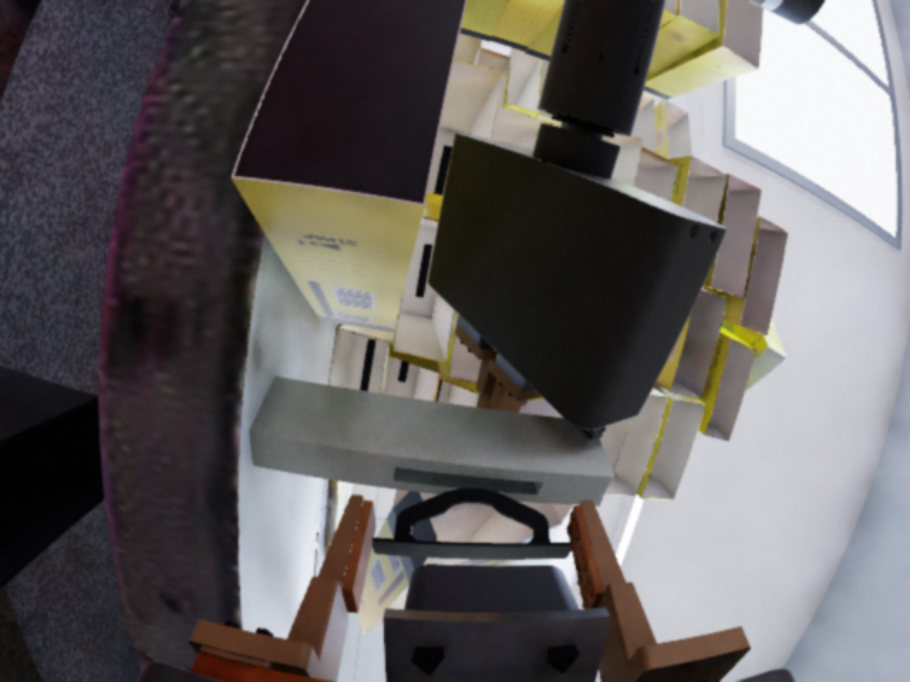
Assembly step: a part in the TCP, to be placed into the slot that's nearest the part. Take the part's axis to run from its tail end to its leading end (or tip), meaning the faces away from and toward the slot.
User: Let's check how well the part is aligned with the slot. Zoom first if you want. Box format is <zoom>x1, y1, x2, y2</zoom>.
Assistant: <zoom>350, 330, 680, 660</zoom>
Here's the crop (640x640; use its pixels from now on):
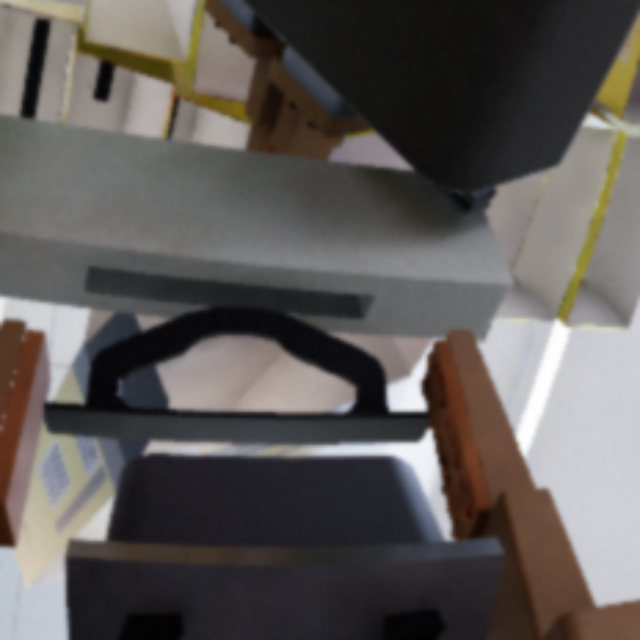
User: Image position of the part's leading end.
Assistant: (239, 309)
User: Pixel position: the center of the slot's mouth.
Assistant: (232, 296)
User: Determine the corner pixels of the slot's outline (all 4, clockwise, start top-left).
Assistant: (88, 266), (375, 295), (363, 319), (83, 291)
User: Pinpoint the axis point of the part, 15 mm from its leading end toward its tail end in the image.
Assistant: (238, 381)
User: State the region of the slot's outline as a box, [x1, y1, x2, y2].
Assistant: [83, 266, 375, 319]
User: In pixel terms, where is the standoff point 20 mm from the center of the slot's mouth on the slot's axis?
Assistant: (240, 379)
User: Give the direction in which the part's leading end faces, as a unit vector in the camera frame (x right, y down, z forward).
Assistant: [0.03, -0.60, 0.80]
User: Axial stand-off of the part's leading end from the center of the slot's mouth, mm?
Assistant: 8.7 mm
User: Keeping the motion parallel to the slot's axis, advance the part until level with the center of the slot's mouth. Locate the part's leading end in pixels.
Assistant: (235, 274)
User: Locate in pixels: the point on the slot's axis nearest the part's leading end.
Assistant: (235, 330)
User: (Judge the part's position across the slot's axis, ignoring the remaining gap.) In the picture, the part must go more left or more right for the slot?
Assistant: More left
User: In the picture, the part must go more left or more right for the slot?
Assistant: More left
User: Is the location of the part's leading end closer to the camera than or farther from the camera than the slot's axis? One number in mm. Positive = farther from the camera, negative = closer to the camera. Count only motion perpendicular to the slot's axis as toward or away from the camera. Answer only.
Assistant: -6.0
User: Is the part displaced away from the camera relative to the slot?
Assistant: No
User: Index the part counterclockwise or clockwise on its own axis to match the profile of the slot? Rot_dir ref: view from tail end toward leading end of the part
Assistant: clockwise
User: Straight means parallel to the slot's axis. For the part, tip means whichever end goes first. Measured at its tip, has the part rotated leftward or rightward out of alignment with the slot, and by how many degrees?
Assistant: Rightward, 5°
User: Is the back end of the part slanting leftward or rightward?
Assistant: It slants leftward.
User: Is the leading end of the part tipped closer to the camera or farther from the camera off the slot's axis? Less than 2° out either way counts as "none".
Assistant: closer
